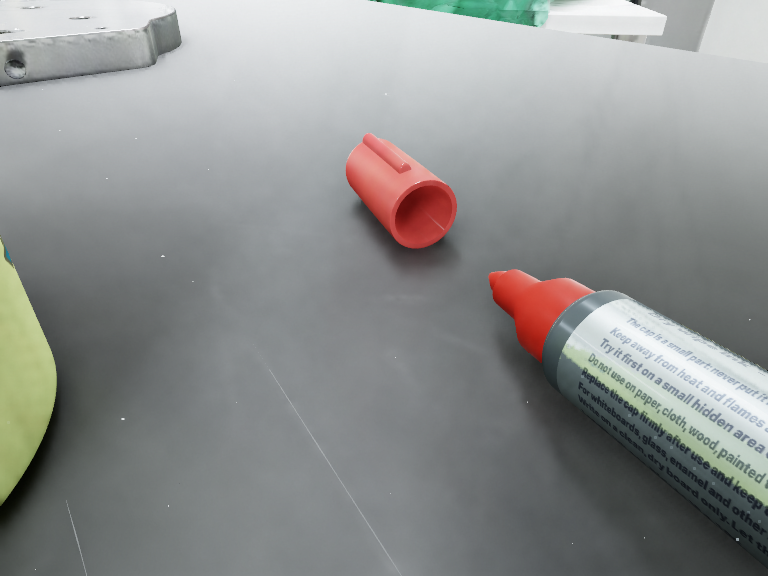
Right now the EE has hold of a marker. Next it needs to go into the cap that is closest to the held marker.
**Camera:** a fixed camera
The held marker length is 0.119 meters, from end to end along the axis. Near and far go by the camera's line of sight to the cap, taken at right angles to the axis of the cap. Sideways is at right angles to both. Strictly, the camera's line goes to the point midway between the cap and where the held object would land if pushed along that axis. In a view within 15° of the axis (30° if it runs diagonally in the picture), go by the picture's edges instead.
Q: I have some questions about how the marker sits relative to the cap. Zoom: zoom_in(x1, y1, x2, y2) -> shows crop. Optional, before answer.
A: zoom_in(350, 120, 670, 440)
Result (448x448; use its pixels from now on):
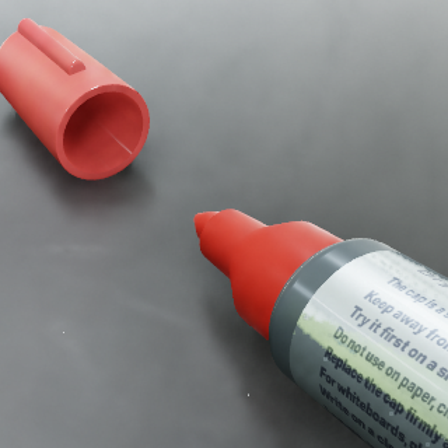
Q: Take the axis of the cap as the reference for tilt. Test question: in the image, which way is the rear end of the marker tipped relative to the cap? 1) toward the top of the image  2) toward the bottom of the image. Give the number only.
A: 1
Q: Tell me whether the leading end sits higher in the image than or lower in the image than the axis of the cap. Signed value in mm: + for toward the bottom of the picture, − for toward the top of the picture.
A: -0.5
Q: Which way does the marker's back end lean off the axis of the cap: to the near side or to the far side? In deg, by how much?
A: Near side, 5°
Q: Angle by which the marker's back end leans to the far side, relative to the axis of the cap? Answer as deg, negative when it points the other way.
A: -5
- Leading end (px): [197, 217]
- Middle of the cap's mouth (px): [103, 133]
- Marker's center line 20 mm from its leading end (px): [291, 281]
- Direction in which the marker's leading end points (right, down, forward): [-0.39, -0.40, 0.83]
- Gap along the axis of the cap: 29.4 mm
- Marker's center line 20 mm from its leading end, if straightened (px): [286, 301]
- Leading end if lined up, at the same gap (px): [195, 221]
